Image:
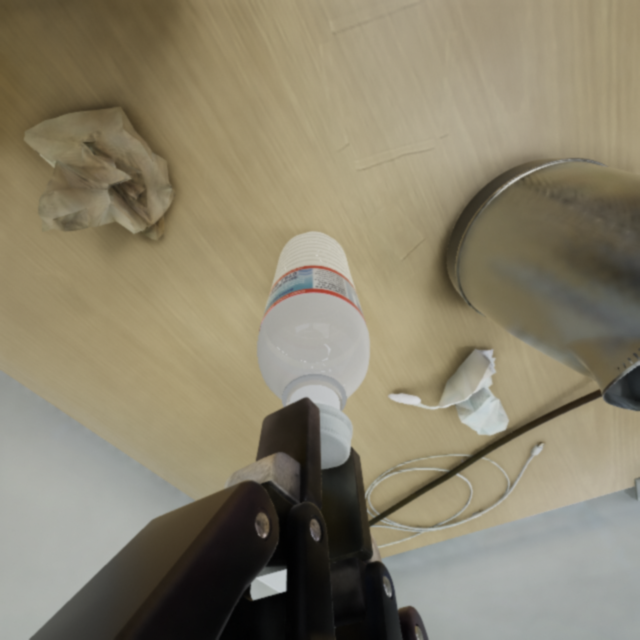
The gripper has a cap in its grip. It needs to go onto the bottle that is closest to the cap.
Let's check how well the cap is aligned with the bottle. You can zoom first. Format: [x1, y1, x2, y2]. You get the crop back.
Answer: [270, 370, 380, 480]
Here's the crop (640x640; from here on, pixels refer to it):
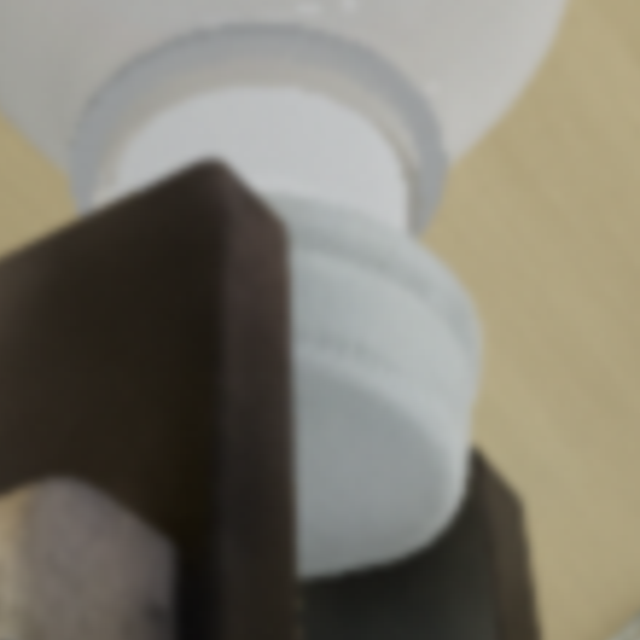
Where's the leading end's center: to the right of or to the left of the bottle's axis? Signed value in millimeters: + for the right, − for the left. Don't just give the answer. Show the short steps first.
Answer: Leading end at (281, 323), bottle at (259, 288)
Gap along the axis ≈ 3.2 mm
Pushed straight on, it lands at (280, 287)
Its miss has a component of 20.9 px to the right
Scale that way ≈ 13.87 px/mm
Offset = 20.9 / 13.87 = 1.5 mm
=> 1.5
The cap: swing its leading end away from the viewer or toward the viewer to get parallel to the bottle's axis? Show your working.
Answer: Leading end at (281, 323)
10 mm back along its center line: (261, 452)
If it were straight, that would be at (284, 446)
The difference has a component of 7.3 px away from the viewer
At about 9.81 px/mm, that's 7.3 / 9.81 = 0.7 mm
Its back end leans asin(0.7 / 10) = 4° that way, so its leading end points toward the viewer
=> away
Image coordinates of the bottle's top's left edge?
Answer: (104, 291)
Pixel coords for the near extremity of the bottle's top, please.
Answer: (256, 175)
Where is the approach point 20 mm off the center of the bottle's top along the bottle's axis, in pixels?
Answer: (262, 542)
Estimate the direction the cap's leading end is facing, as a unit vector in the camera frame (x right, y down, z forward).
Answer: [0.13, -0.57, 0.81]
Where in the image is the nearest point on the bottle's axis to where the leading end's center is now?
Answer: (259, 323)
